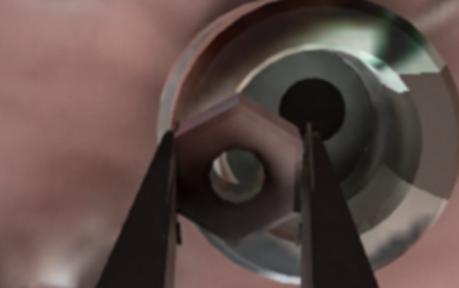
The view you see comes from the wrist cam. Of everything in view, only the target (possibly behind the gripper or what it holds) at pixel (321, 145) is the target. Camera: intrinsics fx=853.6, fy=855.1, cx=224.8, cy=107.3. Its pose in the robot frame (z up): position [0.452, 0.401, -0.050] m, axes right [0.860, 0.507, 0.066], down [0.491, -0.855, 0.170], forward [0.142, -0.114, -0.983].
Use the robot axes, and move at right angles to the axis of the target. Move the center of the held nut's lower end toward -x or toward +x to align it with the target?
+x
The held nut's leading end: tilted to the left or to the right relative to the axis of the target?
right
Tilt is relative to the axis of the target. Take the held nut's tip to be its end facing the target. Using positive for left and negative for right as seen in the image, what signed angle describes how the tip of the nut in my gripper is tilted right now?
-5°
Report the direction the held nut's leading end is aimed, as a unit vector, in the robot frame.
[0.07, 0.03, -1.00]
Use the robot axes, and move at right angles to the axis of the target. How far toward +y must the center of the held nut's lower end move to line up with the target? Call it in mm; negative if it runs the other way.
5.7
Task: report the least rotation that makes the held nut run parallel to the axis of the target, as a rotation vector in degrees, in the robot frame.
[-2, 4, 0]
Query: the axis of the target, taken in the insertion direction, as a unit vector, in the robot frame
[0.00, 0.00, -1.00]
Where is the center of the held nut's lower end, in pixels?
(237, 157)
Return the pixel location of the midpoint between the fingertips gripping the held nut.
(238, 124)
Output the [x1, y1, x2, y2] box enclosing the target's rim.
[221, 45, 419, 242]
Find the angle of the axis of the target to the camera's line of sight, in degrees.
16 degrees
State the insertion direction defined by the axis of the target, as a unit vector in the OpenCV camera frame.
[-0.07, -0.17, 0.98]
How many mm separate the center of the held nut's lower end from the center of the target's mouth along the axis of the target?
5.4 mm
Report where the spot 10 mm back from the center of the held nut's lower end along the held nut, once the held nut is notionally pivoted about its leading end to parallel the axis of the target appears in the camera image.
(244, 178)
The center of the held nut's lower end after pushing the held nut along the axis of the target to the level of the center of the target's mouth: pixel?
(234, 147)
